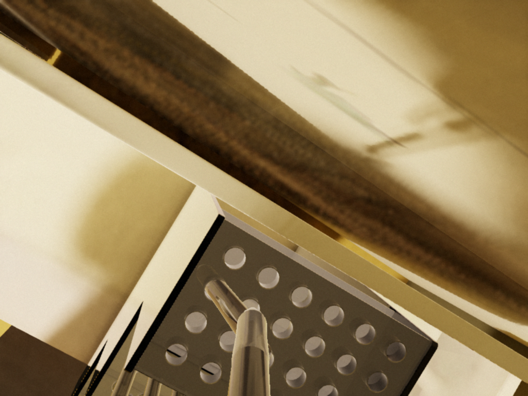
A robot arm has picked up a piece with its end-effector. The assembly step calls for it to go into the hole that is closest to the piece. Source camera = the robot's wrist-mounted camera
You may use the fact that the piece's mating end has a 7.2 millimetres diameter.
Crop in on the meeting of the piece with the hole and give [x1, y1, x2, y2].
[160, 220, 310, 370]
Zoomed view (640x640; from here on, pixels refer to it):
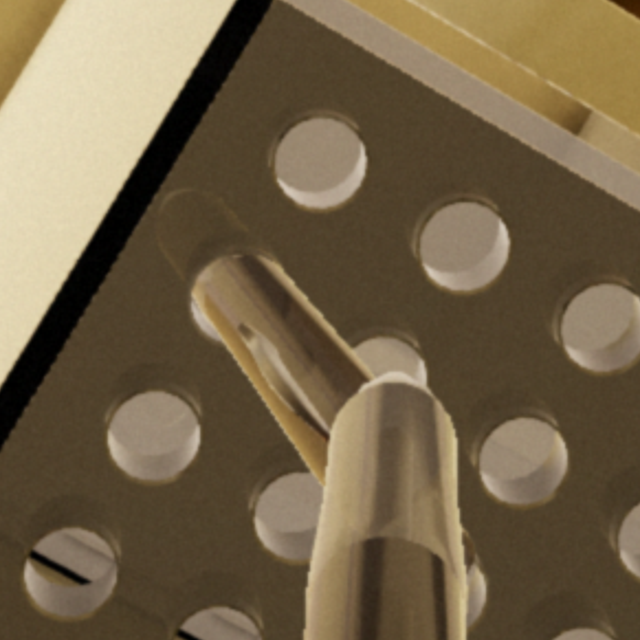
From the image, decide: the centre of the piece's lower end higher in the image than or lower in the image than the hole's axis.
lower
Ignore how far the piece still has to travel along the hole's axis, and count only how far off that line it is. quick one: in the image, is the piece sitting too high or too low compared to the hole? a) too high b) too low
b
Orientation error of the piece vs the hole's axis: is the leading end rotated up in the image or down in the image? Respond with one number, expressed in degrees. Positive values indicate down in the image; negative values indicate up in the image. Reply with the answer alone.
1
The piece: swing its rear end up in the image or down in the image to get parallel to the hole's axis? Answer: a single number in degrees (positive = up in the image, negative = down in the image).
-1
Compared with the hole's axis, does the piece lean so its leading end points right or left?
right
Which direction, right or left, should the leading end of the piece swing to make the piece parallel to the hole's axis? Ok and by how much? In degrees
left, 8 deg
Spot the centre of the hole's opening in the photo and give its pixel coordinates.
(320, 163)
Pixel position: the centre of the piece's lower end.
(395, 389)
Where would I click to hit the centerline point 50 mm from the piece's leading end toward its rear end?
(387, 586)
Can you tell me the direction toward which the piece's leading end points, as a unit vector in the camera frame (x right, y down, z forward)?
[-0.01, -0.07, 1.00]
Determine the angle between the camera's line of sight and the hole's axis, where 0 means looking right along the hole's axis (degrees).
12 deg
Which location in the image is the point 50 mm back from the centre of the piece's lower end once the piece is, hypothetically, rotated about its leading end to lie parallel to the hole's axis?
(485, 595)
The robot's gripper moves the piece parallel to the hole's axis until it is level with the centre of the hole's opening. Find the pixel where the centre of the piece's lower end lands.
(320, 219)
